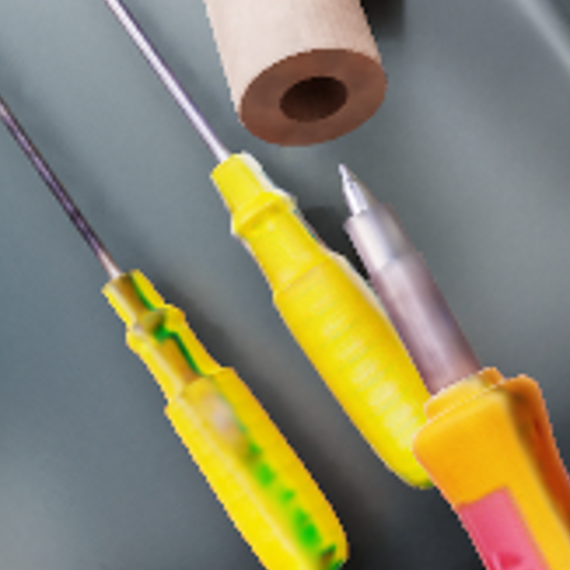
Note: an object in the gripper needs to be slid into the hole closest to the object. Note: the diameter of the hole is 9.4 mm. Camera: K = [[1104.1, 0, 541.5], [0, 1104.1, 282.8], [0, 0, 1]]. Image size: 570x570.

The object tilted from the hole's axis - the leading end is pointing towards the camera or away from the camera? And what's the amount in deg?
16 degrees towards

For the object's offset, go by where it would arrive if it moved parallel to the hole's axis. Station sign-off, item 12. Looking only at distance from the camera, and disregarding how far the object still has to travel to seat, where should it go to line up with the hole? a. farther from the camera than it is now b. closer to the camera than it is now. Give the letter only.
b

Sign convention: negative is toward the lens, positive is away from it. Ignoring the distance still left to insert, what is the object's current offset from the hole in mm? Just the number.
5.8

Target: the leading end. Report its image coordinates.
(341, 165)

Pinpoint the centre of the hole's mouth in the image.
(314, 99)

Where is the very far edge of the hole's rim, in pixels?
(321, 119)

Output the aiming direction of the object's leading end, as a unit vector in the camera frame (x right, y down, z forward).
[-0.48, -0.87, 0.14]

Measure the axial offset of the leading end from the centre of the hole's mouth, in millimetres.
7.7

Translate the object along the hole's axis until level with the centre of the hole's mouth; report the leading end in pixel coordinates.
(327, 122)

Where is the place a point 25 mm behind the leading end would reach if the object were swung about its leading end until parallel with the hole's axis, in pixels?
(393, 319)

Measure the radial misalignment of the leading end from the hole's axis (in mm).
5.8
